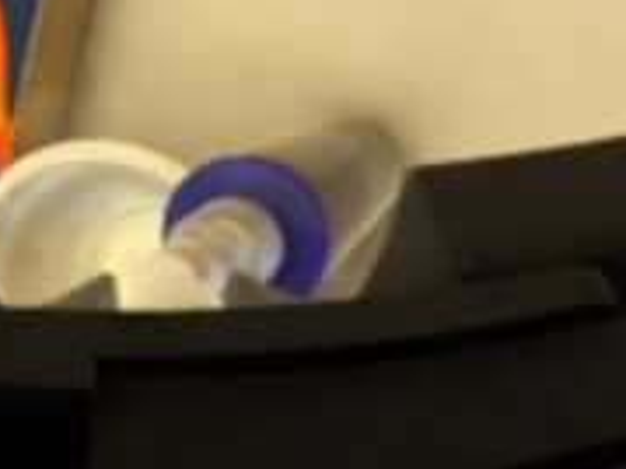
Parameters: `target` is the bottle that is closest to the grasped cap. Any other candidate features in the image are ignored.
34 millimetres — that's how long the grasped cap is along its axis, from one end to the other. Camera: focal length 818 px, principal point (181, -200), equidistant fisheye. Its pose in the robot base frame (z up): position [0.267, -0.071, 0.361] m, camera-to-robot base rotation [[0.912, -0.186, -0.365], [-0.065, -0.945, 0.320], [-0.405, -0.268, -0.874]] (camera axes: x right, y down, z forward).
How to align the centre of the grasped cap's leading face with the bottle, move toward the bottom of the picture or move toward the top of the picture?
Up
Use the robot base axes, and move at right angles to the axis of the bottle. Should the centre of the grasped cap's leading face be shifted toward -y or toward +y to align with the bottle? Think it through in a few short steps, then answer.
Move to the right ≈ -10.0 mm, along [1.00, -0.07, 0.00]
Move toward the bottom of the picture ≈ -2.1 mm, along [-0.07, -1.00, 0.00]
y: -10.0 × -0.07 + -2.1 × -1.0 = 2.8 mm
Final answer: +y
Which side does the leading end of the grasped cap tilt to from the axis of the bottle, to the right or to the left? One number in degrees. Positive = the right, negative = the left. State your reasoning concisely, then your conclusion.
Leading end at (173, 322)
10 mm back along its center line: (173, 331)
If it were straight, that would be at (152, 337)
The difference has a component of 19.3 px to the right
At about 4.67 px/mm, that's 19.3 / 4.67 = 4.1 mm
Its back end leans asin(4.1 / 10) = 24° that way, so its leading end points to the left
Final answer: -24
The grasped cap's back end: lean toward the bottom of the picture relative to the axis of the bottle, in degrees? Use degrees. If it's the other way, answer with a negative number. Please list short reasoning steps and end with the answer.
Leading end at (173, 322)
10 mm back along its center line: (173, 331)
If it were straight, that would be at (152, 337)
The difference has a component of 6.7 px toward the top of the picture
At about 4.46 px/mm, that's 6.7 / 4.46 = 1.5 mm
Its back end leans asin(1.5 / 10) = 9° that way, so its leading end points toward the bottom of the picture
Final answer: -9
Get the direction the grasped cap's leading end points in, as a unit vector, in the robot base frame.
[-0.42, -0.12, -0.90]
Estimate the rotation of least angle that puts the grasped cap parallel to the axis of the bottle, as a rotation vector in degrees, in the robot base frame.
[7, -25, 0]
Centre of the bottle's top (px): (165, 287)
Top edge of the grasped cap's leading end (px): (173, 273)
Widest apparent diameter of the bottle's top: 73 px
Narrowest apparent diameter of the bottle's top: 63 px
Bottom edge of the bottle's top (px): (165, 320)
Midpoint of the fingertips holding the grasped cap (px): (169, 289)
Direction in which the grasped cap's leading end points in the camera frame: [-0.01, 0.43, 0.90]
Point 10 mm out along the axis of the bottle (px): (145, 298)
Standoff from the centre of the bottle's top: 17.5 mm
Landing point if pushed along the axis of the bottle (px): (205, 300)
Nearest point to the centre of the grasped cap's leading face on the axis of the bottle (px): (130, 307)
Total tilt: 26°
